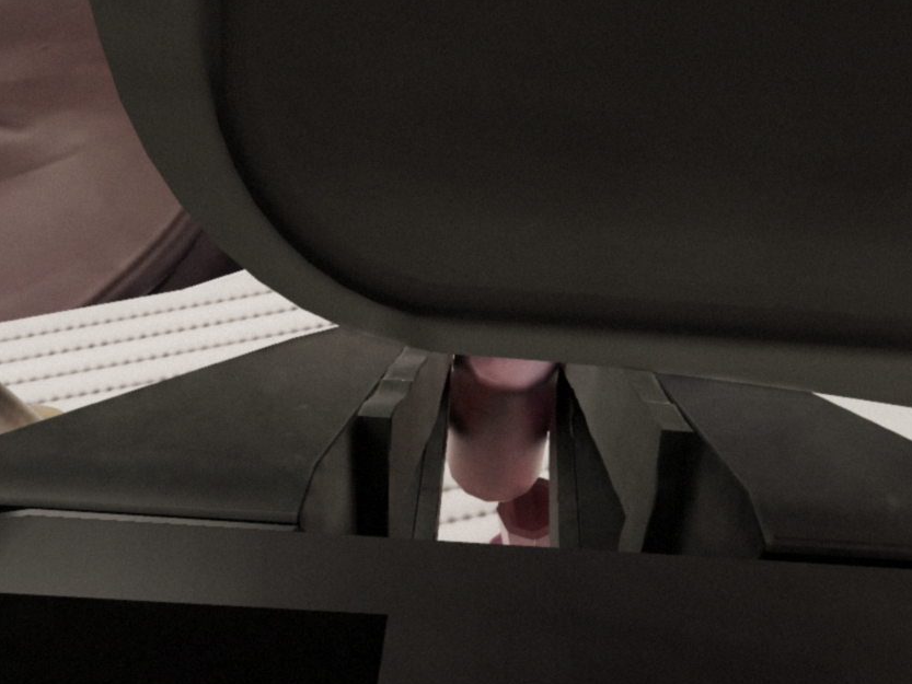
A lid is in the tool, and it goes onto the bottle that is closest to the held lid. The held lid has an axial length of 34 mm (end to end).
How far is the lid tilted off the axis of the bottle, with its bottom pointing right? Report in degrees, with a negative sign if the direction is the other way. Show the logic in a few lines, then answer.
Bottom at (494, 459)
20 mm back along its center line: (502, 395)
If it were straight, that would be at (482, 393)
The difference has a component of 19.5 px right
At about 6.88 px/mm, that's 19.5 / 6.88 = 2.8 mm
Its top leans asin(2.8 / 20) = 8° that way, so its bottom points left
Answer: -8
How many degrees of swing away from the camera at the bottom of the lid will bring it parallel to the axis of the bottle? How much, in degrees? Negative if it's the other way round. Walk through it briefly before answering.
Bottom at (494, 459)
20 mm back along its center line: (502, 395)
If it were straight, that would be at (482, 393)
The difference has a component of 4.9 px closer to the camera
At about 5.73 px/mm, that's 4.9 / 5.73 = 0.9 mm
Its top leans asin(0.9 / 20) = 3° that way, so its bottom points farther from the camera
Answer: -3
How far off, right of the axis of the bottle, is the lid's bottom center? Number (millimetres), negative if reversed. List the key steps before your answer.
Bottom at (494, 459), bottle at (532, 506)
Gap along the axis ≈ 9.7 mm
Pushed straight on, it lands at (499, 485)
Its miss has a component of 29.5 px left
Scale that way ≈ 5.74 px/mm
Offset = 29.5 / 5.74 = 5.1 mm
Answer: -5.1
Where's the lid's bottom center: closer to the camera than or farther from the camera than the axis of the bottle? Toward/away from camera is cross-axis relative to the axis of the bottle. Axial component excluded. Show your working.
Bottom at (494, 459), bottle at (532, 506)
Gap along the axis ≈ 9.7 mm
Pushed straight on, it lands at (499, 485)
Its miss has a component of 25.7 px farther from the camera
Scale that way ≈ 5.2 px/mm
Offset = 25.7 / 5.2 = 4.9 mm
Answer: Farther
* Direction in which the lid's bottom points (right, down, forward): [-0.07, 0.54, 0.84]
